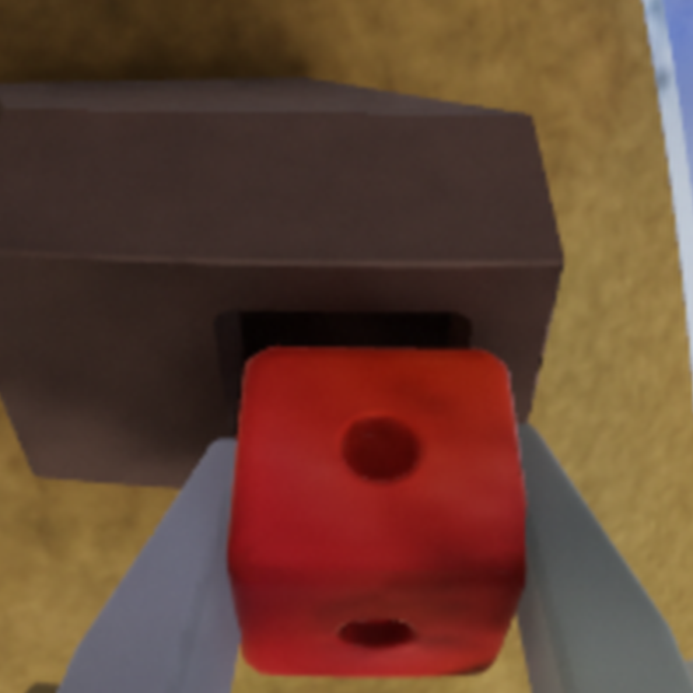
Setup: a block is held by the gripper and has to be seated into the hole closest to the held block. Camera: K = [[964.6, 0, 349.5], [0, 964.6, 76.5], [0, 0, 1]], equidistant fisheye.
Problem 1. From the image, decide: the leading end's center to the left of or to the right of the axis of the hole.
Right

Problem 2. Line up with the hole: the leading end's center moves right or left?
Left

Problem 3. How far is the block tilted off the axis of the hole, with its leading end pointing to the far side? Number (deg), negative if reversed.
1

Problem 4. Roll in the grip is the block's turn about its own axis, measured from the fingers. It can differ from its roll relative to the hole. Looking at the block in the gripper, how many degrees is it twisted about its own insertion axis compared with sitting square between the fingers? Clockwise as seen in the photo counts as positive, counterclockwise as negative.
5°

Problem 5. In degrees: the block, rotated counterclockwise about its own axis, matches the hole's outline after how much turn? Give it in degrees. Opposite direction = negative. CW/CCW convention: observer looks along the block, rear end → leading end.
1

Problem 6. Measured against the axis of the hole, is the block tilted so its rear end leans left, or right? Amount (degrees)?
1 degree right

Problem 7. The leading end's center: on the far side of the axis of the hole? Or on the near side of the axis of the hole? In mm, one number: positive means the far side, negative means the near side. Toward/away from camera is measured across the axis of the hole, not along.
-0.2

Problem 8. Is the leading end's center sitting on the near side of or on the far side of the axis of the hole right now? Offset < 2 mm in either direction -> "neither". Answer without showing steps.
neither

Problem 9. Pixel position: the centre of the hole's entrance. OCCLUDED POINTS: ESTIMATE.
[342, 391]

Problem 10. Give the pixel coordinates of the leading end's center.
[371, 416]

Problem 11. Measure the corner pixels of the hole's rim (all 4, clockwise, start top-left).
[211, 309], [474, 312], [453, 455], [233, 453]

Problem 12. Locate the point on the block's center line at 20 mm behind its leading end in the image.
[374, 539]

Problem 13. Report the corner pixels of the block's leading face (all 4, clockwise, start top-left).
[248, 337], [504, 340], [474, 479], [259, 477]

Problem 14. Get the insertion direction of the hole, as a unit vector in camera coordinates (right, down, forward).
[0.01, -0.56, 0.83]

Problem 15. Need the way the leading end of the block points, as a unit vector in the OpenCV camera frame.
[0.00, -0.55, 0.84]

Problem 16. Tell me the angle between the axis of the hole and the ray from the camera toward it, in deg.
53

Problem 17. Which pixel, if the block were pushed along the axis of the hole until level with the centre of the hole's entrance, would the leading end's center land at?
[371, 390]

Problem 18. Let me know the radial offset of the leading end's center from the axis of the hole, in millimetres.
4.2
